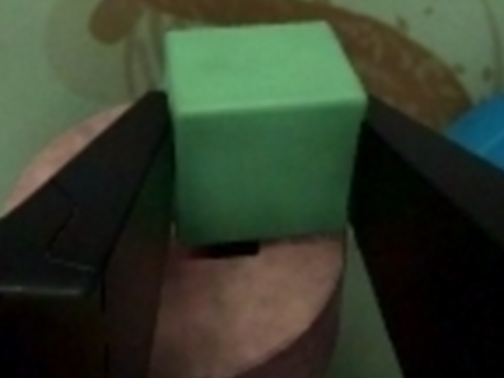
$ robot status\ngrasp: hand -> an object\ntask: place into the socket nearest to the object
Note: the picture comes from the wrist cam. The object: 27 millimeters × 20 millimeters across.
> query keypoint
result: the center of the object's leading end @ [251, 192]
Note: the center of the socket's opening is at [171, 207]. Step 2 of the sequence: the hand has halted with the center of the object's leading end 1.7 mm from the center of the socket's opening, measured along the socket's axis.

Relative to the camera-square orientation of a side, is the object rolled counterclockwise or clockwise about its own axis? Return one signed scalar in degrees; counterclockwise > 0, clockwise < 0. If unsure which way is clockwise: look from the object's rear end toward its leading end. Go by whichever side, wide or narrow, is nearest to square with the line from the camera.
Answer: 13

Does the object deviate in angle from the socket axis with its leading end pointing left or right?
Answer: Left

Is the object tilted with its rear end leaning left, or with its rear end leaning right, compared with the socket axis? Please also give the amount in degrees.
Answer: 3° right

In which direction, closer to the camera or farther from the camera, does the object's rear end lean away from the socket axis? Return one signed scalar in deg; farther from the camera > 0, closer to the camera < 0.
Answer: 1

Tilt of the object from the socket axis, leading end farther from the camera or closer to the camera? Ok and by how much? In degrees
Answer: 1° closer

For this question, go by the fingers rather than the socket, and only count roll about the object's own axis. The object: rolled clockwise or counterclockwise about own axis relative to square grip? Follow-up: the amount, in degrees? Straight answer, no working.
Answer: 6° counterclockwise

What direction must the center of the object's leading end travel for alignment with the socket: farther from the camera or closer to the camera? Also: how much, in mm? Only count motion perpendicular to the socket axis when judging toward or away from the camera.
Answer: 0.7 mm closer

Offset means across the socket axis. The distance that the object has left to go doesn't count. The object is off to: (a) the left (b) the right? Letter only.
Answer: b

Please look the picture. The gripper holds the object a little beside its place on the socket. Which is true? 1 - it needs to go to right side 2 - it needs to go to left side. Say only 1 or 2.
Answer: 2
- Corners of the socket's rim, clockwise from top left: [93, 167], [247, 156], [261, 255], [81, 268]
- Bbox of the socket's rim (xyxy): [81, 156, 261, 268]
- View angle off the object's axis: 43°
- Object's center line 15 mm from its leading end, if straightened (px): [250, 124]
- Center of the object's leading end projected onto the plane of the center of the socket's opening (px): [251, 199]
